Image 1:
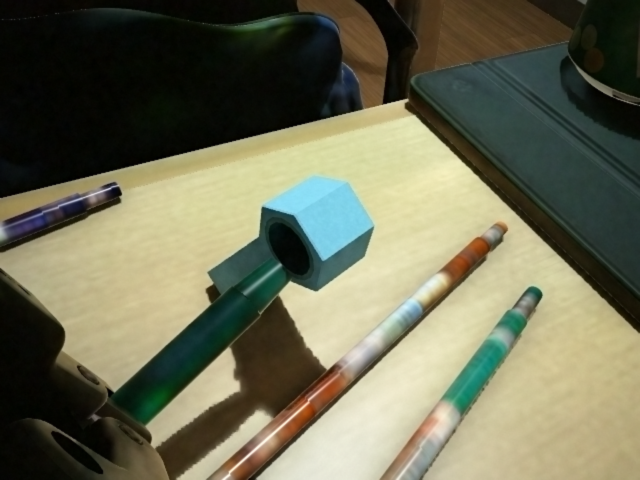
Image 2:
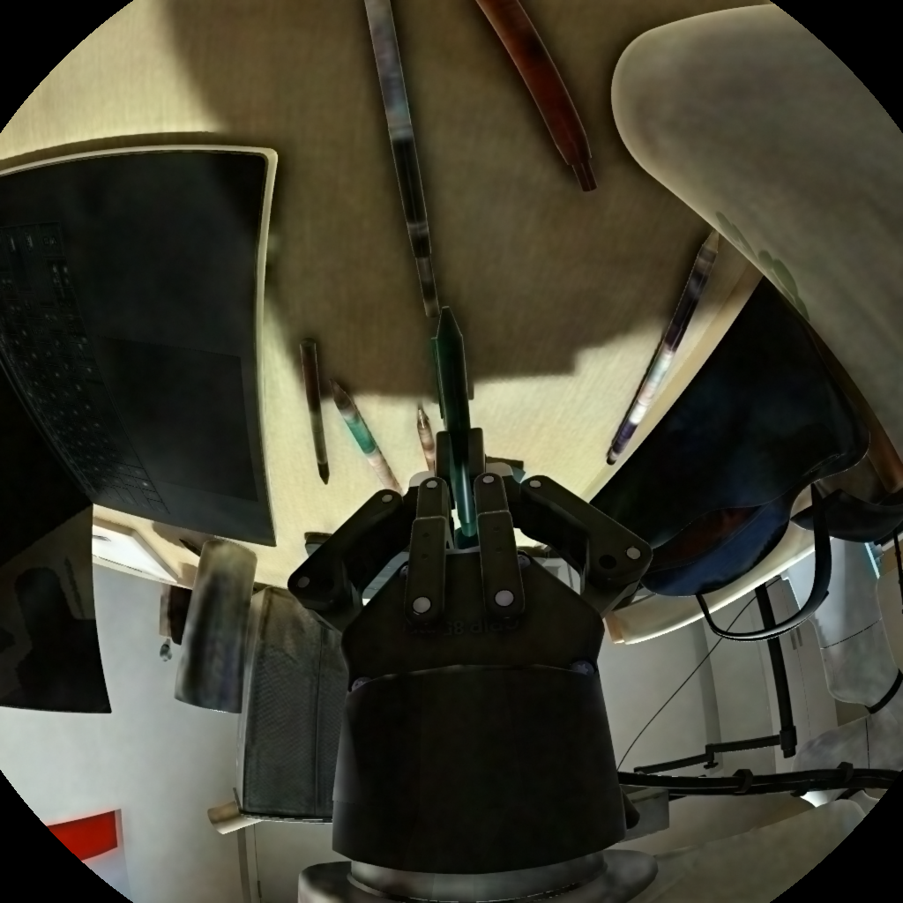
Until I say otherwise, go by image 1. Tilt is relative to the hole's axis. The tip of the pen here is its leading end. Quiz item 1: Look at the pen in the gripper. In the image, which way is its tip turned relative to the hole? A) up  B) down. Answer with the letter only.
A
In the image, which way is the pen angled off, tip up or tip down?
Tip up
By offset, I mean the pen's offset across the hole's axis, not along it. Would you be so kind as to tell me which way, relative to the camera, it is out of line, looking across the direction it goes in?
Away from the camera
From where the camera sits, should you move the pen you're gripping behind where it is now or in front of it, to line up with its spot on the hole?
In front
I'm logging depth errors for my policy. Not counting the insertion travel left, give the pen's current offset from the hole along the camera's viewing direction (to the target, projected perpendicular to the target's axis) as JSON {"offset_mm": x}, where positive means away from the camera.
{"offset_mm": 5.2}
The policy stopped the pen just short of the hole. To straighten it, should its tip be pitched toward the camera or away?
Its tip should be pitched away from the camera.
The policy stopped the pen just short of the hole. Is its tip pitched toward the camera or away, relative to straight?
Its tip is pitched toward the camera.
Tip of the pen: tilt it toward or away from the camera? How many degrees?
Away, 15°
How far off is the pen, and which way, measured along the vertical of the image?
3.3 mm toward the bottom
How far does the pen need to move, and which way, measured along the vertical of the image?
3.3 mm toward the top
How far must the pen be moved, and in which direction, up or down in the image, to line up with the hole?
3.3 mm up
